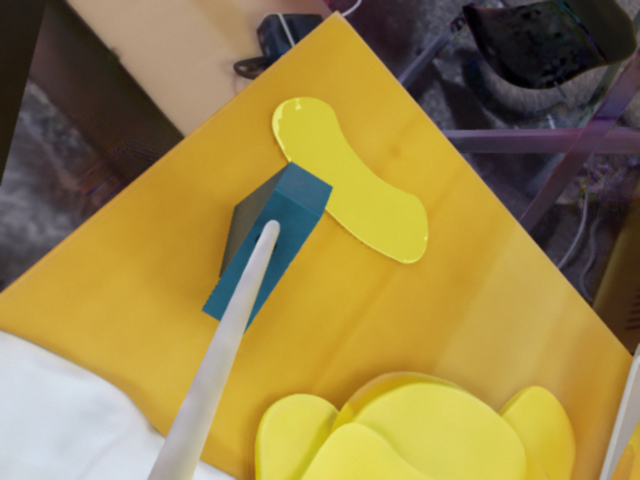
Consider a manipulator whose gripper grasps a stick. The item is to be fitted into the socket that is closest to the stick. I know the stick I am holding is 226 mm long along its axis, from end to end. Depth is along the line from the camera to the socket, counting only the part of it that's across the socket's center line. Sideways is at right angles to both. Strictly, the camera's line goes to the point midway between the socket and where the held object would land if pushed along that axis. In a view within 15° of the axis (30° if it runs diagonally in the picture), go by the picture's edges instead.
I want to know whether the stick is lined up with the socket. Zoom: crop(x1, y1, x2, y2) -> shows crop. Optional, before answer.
crop(220, 160, 340, 280)
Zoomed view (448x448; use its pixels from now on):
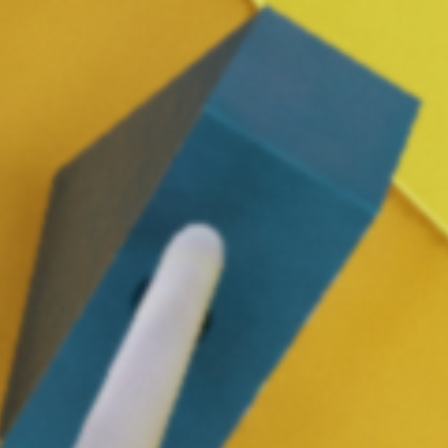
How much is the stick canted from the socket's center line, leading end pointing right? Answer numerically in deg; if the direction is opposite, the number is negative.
-3
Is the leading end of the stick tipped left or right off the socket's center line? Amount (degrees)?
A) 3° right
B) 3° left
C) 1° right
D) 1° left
B
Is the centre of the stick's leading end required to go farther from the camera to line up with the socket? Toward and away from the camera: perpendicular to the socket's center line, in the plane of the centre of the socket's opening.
Yes
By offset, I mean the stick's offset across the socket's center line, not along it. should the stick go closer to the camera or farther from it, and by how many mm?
farther from the camera, 8.9 mm
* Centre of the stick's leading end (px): (201, 240)
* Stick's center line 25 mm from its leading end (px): (146, 374)
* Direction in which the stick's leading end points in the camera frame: [0.10, -0.44, 0.89]
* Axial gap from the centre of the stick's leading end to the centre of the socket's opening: 1.9 mm
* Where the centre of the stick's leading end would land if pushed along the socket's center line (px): (206, 231)
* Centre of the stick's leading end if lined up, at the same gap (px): (165, 321)
